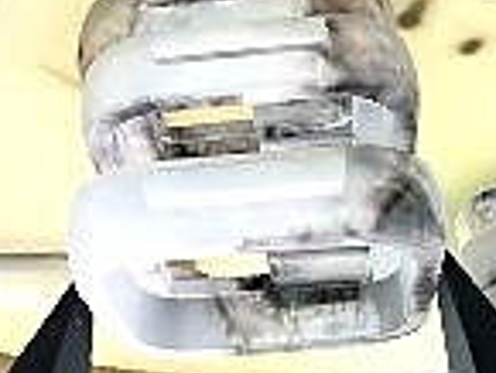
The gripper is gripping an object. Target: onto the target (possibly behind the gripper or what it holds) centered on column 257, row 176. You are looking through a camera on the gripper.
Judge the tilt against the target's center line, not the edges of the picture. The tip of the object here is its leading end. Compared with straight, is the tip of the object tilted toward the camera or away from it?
The tip is tilted 4° toward the camera.
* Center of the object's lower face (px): [260, 231]
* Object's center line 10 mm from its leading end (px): [263, 296]
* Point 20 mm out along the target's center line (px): [263, 295]
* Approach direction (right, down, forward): [-0.04, -0.87, 0.49]
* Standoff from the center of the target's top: 10.2 mm
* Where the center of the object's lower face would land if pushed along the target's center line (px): [257, 172]
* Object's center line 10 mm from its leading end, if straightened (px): [264, 293]
